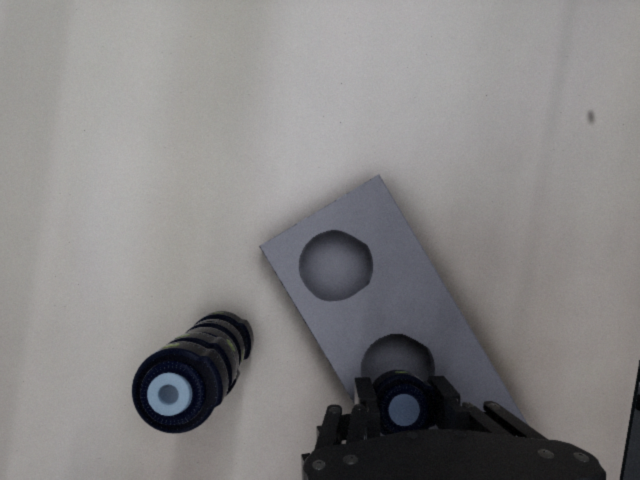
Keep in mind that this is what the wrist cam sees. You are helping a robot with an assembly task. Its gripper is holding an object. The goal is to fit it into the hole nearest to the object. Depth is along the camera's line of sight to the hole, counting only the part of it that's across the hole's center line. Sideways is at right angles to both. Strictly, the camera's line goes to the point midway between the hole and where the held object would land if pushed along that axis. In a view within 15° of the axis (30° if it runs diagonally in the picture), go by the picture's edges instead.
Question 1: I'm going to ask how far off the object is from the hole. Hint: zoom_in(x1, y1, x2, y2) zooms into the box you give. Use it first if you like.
zoom_in(280, 260, 480, 460)
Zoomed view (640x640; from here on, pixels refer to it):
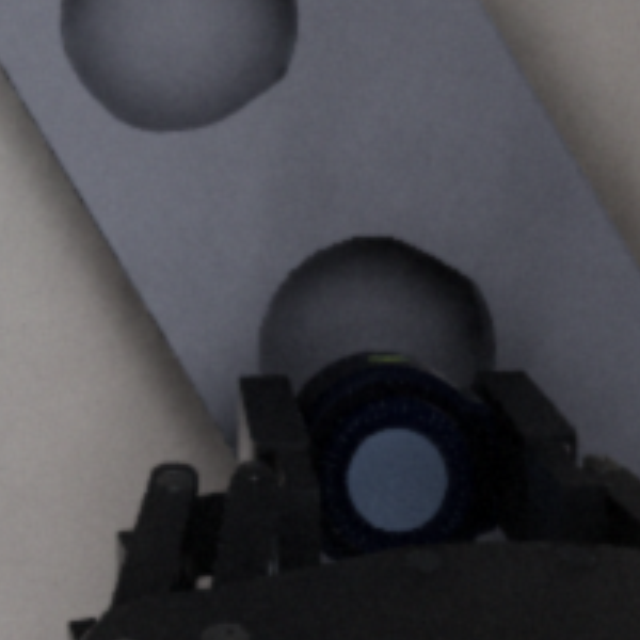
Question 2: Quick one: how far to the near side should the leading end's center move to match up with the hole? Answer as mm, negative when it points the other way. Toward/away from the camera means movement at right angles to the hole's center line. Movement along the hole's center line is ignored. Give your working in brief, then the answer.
Leading end at [384, 450], hole at [377, 349]
Gap along the axis ≈ 6.6 mm
Pushed straight in, it lands at [375, 432]
Its miss has a component of 72.3 px to the far side
Scale that way ≈ 6.53 px/mm
Offset = 72.3 / 6.53 = 11.1 mm
=> +11.1
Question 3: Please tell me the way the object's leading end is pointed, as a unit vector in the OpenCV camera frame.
[-0.02, 0.07, 1.00]
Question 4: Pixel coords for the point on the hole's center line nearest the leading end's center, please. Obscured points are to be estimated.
[386, 364]
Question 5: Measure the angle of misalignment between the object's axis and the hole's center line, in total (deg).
5
